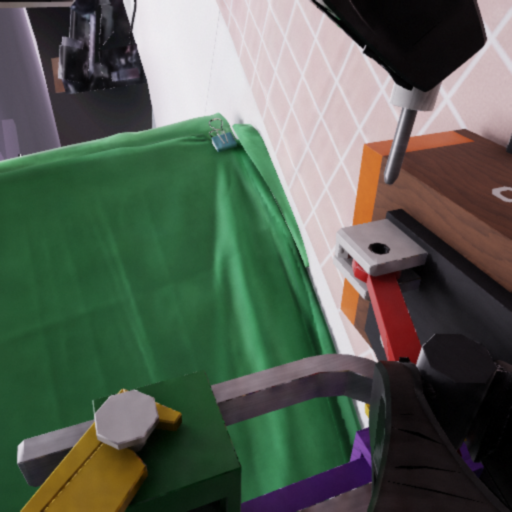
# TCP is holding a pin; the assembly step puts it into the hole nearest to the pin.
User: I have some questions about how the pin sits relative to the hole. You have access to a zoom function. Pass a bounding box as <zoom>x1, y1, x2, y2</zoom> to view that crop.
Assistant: <zoom>302, 80, 512, 290</zoom>
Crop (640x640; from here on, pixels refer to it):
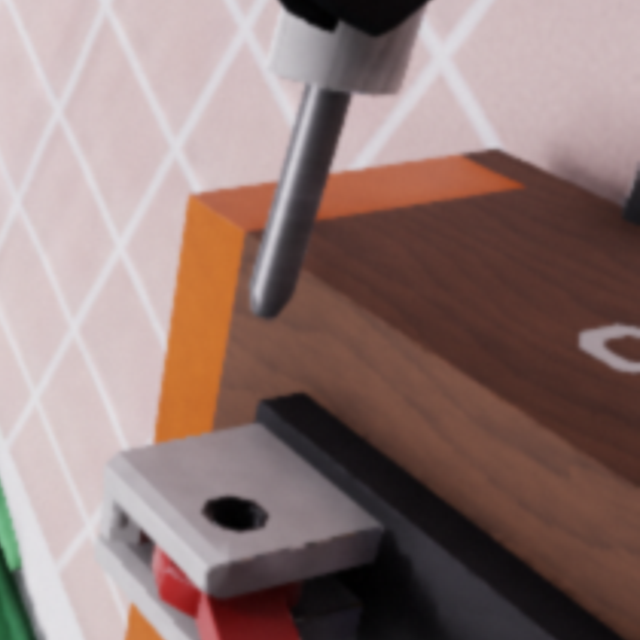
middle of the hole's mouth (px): [235, 514]
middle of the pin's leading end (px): [263, 316]
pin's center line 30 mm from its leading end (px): [341, 43]
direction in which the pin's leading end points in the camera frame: [-0.14, 0.88, 0.46]
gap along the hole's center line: 29 mm
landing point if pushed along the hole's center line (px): [224, 526]
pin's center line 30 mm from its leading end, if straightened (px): [313, 48]
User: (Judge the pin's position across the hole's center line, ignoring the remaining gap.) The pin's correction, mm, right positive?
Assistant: 1 mm
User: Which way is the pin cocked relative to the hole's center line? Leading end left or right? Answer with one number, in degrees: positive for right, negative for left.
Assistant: -5.2
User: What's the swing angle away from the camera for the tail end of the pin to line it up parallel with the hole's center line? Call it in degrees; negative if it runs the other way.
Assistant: -9.5
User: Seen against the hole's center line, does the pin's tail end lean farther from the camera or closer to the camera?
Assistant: farther
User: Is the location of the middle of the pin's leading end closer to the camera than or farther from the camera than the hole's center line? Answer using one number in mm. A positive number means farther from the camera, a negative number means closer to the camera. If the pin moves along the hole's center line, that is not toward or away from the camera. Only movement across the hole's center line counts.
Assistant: -3
